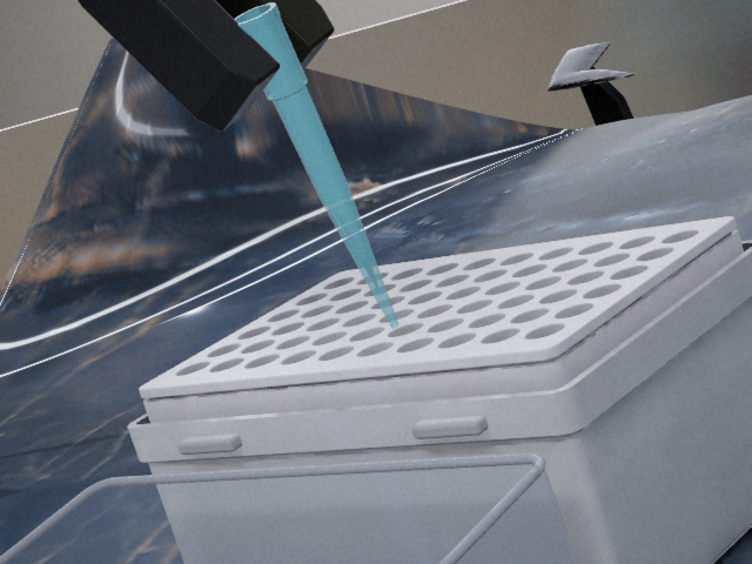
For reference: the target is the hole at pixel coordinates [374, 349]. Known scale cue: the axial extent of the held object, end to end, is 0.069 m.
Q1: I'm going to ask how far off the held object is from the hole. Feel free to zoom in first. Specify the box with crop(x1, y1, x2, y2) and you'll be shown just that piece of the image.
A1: crop(290, 170, 500, 380)
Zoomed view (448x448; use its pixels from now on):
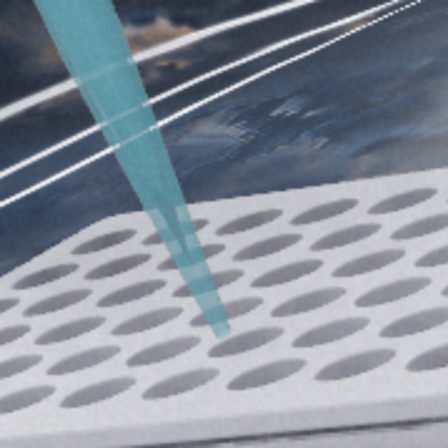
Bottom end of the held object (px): [224, 334]
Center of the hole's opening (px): [180, 382]
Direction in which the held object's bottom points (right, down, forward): [0.39, 0.85, 0.35]
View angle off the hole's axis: 77°
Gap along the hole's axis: 3.4 mm
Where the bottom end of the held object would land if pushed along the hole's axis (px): [234, 368]

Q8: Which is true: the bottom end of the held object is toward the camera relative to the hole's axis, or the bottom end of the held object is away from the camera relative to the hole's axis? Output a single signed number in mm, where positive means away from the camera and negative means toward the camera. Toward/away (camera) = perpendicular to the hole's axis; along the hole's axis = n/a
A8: -1.1

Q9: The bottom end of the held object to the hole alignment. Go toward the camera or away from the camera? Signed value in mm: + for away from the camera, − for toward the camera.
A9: 1.1

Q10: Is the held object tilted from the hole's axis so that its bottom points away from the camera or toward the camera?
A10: Away

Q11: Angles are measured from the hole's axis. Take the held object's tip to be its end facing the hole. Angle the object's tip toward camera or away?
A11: toward
